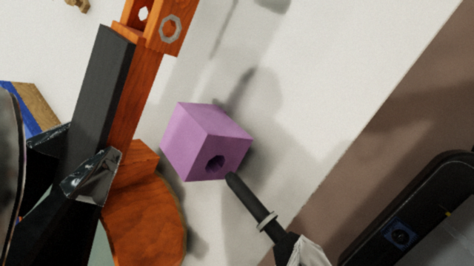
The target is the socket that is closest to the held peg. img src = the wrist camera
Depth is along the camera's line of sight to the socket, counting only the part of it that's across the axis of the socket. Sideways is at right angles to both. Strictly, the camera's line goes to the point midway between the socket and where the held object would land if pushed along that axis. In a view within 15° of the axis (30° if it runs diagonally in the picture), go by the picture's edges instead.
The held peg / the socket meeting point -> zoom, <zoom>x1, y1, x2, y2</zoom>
<zoom>170, 130, 270, 230</zoom>
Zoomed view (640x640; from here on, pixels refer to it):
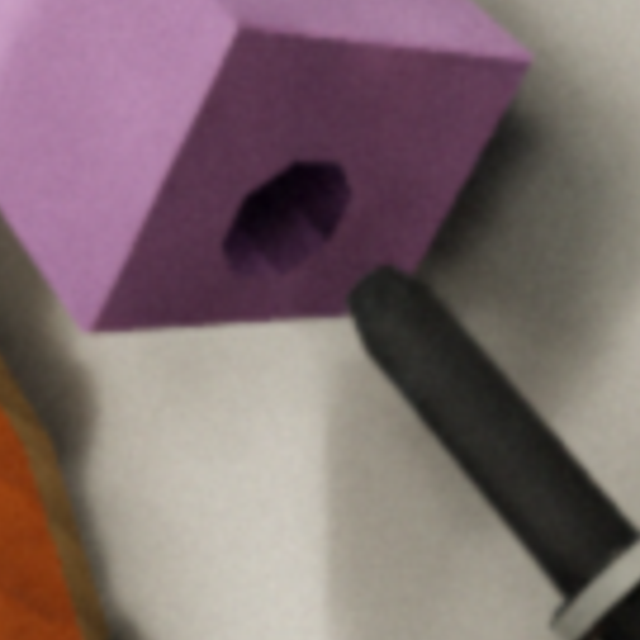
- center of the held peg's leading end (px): (368, 283)
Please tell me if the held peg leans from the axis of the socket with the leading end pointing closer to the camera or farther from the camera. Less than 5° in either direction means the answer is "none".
closer
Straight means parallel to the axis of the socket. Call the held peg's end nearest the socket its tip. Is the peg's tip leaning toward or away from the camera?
It's leaning toward the camera.
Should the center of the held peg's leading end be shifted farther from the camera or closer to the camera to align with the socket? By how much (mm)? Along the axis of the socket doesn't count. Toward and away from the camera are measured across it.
2 mm farther
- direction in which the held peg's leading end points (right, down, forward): [-0.62, -0.66, 0.43]
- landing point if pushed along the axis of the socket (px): (294, 199)
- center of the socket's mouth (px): (288, 220)
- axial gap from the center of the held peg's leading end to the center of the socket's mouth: 11 mm
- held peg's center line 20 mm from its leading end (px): (526, 475)
